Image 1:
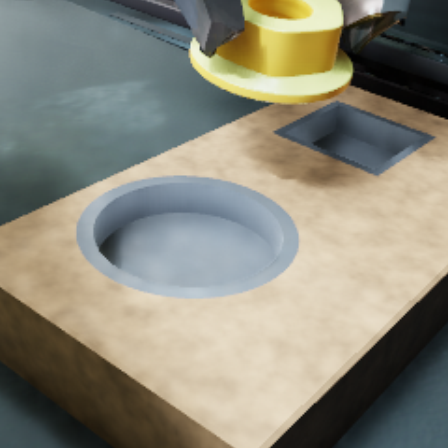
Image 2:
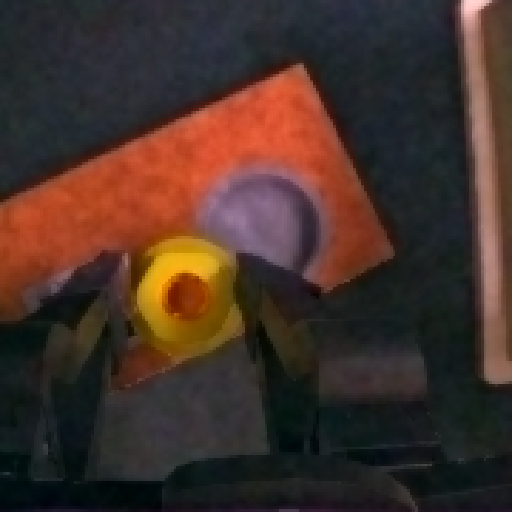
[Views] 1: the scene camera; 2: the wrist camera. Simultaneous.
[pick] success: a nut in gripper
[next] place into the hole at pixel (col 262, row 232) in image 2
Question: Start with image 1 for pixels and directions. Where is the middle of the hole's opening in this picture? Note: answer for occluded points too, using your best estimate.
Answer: [189, 229]
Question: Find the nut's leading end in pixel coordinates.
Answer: [270, 65]
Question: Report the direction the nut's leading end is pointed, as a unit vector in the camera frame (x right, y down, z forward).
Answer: [-0.13, 0.72, 0.68]
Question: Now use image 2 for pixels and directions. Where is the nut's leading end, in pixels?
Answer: [185, 296]
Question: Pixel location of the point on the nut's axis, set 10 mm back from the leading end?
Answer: [185, 296]
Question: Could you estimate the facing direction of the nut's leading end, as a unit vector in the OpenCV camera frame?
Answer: [-0.06, 0.25, 0.97]
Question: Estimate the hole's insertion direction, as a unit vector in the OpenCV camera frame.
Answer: [-0.06, 0.15, 0.99]
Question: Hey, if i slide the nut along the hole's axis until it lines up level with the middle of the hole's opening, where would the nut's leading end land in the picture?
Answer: [185, 288]
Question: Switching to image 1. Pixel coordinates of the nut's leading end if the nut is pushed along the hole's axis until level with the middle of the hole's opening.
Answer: [259, 170]
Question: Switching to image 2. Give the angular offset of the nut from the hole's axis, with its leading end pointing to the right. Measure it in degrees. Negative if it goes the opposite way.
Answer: 0
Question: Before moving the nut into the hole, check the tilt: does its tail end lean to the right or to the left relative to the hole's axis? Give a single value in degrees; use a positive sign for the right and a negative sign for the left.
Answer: 0
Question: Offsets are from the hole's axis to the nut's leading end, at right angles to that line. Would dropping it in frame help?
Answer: No
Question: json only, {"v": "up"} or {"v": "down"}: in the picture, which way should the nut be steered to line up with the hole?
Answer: {"v": "up"}
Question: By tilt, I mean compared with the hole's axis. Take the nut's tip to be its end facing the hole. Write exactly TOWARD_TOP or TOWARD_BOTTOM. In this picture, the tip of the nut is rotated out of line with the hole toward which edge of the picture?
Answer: TOWARD_BOTTOM
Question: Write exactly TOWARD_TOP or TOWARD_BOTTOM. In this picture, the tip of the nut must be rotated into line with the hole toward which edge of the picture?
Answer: TOWARD_TOP
